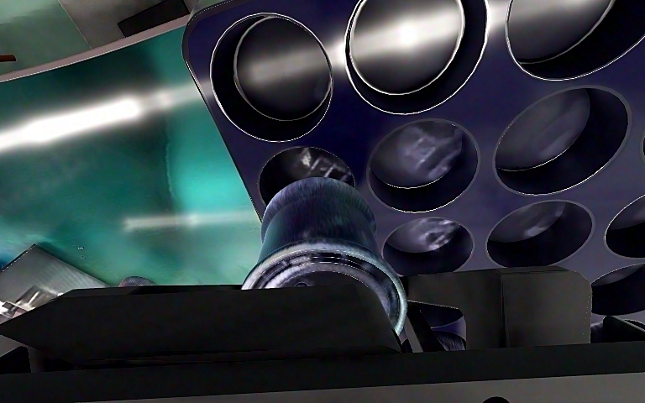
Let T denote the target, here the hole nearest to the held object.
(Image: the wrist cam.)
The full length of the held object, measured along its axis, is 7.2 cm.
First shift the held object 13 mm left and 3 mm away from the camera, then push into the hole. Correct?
No. Swing the held object's back end 5° left and 10° away from the camera, pivoting on its leading end. Then make that move, and slide it straight in.
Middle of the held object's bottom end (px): (318, 227)
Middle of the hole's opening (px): (306, 190)
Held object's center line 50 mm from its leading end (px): (320, 281)
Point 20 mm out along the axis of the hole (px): (303, 206)
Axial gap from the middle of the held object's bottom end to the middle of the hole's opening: 42 mm
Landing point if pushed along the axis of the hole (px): (324, 191)
